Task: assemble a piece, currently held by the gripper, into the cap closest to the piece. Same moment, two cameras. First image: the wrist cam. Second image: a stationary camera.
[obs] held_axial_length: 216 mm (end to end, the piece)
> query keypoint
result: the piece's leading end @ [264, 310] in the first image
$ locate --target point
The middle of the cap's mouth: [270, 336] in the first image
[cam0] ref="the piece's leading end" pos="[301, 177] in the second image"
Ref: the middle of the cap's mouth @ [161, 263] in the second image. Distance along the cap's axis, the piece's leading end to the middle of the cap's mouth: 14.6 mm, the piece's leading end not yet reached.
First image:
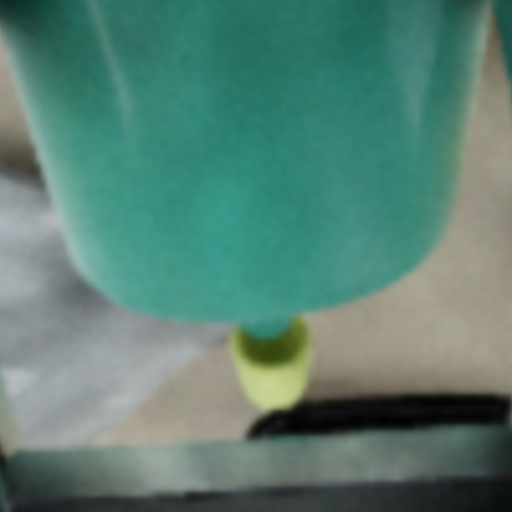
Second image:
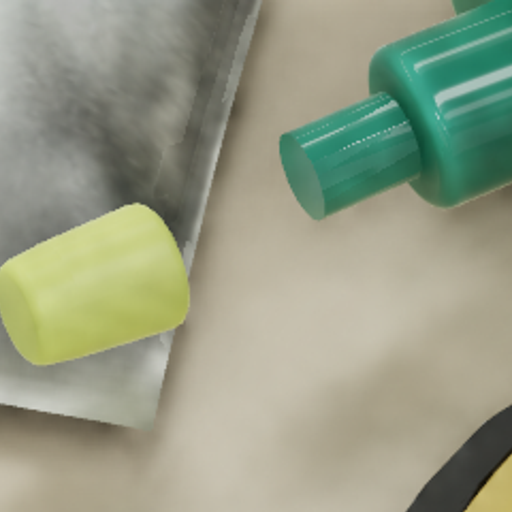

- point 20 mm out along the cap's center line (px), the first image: [263, 263]
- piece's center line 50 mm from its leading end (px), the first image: [250, 111]
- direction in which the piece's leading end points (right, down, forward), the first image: [0.02, 0.43, 0.90]
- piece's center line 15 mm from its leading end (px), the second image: [444, 115]
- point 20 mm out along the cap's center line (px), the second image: [351, 194]
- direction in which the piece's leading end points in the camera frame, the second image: [-0.88, 0.40, -0.24]
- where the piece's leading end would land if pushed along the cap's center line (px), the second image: [161, 227]
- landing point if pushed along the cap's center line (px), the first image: [270, 361]
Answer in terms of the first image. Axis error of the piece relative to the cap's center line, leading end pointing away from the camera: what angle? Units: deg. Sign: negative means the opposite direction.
6
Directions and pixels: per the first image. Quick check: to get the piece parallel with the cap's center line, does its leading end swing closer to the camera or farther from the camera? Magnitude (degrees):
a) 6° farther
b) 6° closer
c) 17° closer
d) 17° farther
b
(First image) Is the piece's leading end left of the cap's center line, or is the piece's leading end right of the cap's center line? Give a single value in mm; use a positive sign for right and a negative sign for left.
-0.5
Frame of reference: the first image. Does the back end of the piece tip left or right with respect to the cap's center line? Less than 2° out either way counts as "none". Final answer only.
none
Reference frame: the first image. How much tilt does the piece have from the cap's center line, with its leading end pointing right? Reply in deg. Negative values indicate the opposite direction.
-1
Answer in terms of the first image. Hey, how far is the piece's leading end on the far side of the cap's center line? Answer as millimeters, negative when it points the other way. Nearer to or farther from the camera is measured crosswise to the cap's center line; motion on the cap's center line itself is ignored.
-4.1
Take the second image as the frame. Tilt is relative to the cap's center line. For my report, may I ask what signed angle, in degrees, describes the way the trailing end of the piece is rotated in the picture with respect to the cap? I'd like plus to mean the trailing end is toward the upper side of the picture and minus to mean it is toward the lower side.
+3°
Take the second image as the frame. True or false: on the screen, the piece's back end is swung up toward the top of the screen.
True
